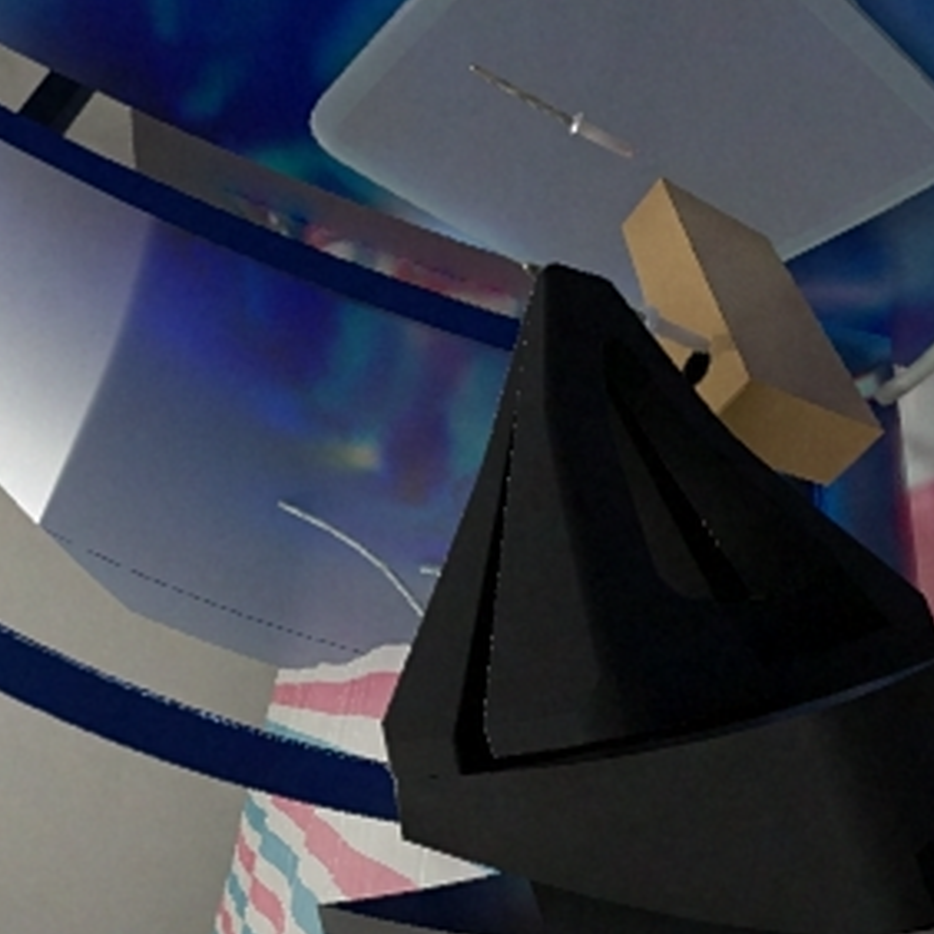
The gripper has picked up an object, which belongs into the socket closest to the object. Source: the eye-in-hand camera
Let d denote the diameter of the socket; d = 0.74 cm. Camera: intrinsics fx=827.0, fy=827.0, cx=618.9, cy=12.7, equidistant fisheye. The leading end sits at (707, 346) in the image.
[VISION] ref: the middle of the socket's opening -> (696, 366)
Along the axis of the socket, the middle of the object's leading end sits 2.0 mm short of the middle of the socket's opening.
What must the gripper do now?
Tilt the object's back end 13° further from the camera, pivoting on its leading end. Move the object 4.5 mm toward the bottom of the picture and 3.4 mm further from the camera. Then slide it straight in.
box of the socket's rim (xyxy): [684, 350, 708, 383]
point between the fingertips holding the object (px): (568, 284)
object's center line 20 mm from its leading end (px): (637, 316)
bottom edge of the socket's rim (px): (688, 383)
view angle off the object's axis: 43°
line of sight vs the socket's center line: 56°
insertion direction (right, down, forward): [0.79, 0.53, 0.30]
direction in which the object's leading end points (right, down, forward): [0.69, 0.52, 0.50]
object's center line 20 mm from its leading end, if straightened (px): (625, 308)
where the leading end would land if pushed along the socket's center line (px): (714, 350)
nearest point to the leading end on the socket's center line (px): (688, 363)
